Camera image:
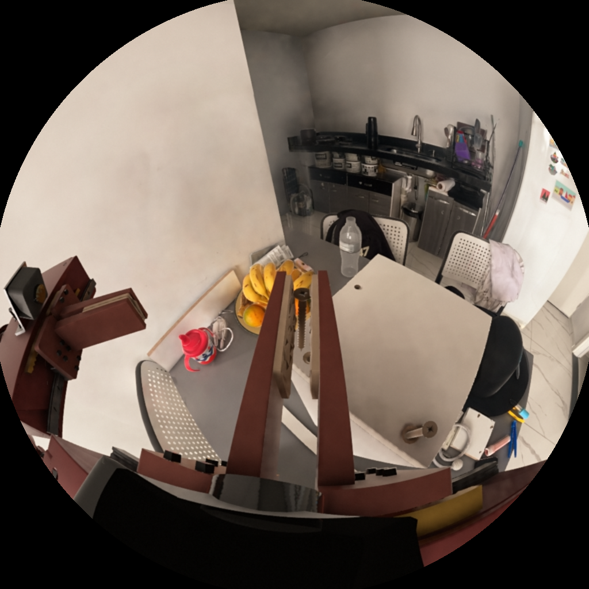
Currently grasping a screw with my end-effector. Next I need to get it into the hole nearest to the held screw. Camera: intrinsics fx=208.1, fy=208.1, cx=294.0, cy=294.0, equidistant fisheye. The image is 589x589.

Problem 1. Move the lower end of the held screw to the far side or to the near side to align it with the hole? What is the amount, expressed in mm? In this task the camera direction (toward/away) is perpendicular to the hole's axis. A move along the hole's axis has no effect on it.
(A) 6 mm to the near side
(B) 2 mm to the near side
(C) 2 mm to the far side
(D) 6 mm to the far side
C
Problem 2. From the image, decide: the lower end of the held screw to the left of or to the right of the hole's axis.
left
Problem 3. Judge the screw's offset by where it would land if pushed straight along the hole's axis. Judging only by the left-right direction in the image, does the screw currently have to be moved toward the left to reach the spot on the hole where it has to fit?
No
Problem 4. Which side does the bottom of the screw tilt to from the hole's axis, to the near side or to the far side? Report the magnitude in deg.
near side, 8.5°
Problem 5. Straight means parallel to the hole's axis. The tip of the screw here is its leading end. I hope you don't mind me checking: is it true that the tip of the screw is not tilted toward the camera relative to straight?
No
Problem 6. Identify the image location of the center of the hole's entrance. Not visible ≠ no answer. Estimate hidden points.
(309, 357)
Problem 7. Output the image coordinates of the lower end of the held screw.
(301, 351)
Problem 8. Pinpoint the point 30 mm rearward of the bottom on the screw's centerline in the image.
(302, 306)
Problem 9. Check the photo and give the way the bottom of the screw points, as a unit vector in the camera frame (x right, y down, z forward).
[0.01, 0.79, 0.61]
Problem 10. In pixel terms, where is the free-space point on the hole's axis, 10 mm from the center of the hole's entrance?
(308, 349)
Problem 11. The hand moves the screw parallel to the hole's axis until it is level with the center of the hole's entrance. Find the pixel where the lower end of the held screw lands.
(303, 362)
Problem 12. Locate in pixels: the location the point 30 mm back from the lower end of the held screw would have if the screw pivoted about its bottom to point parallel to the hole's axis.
(291, 316)
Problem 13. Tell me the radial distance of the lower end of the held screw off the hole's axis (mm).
4 mm
